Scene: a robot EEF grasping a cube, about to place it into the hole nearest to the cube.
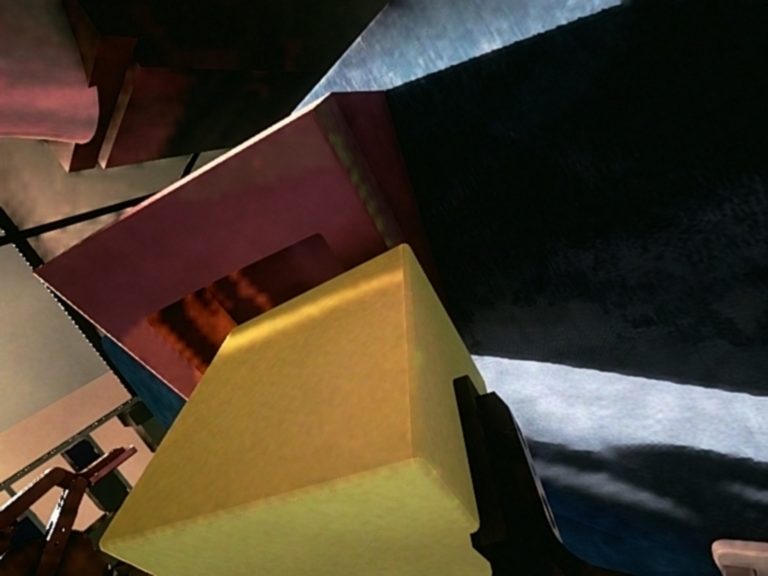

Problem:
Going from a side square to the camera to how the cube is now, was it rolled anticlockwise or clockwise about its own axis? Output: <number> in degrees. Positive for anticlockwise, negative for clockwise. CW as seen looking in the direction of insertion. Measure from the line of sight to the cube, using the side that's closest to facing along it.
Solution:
+34
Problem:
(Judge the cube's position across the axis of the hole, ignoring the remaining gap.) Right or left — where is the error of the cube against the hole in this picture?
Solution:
Right
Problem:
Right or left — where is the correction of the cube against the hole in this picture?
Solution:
Left
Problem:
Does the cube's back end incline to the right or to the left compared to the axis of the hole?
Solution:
left
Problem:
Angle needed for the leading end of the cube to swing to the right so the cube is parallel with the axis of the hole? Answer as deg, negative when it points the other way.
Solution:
-3
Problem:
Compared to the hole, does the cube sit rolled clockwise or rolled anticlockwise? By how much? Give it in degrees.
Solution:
anticlockwise, 2 degrees
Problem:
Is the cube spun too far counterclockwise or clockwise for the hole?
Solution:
Counterclockwise
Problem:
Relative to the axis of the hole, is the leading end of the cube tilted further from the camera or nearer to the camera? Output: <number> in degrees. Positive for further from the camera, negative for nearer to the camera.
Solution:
-1
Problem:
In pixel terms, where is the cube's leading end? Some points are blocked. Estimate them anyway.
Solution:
(363, 358)
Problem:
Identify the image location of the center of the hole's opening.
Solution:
(287, 351)
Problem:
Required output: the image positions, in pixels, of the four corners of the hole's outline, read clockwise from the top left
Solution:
(137, 320), (318, 229), (414, 378), (265, 434)
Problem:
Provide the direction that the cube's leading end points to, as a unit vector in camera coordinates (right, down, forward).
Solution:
[0.01, -0.54, 0.84]
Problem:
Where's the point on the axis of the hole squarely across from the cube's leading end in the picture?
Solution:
(285, 356)
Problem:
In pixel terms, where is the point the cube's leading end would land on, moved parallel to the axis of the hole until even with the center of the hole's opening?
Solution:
(363, 353)
